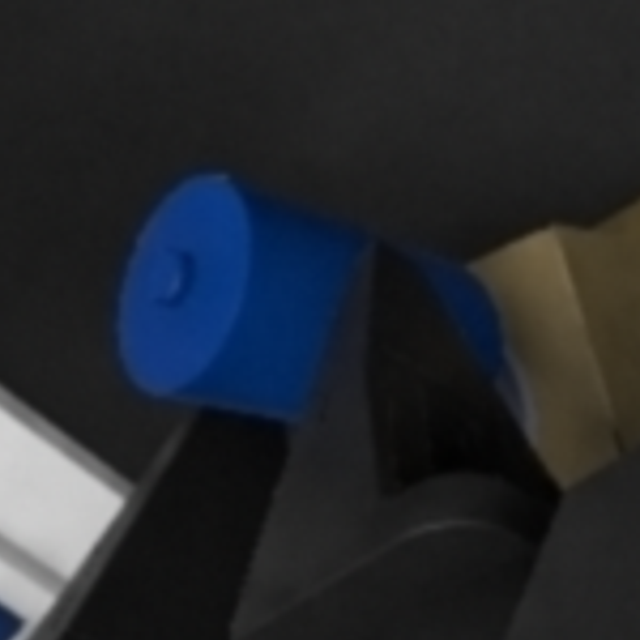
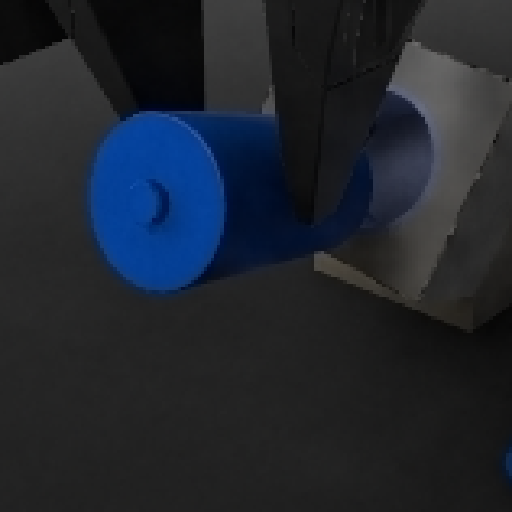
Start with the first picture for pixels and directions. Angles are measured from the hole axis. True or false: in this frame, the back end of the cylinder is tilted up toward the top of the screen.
True
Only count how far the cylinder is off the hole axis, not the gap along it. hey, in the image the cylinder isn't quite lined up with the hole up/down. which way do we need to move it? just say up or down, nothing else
down
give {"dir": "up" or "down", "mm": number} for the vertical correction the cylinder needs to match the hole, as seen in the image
{"dir": "down", "mm": 12.2}
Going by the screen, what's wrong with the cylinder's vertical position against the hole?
It's high
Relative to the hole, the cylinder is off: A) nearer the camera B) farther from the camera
A
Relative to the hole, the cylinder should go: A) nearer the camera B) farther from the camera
B
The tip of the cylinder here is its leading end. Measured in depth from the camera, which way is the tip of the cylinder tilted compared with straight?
Toward the camera
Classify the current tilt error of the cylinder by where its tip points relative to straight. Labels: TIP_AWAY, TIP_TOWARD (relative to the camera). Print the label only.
TIP_TOWARD
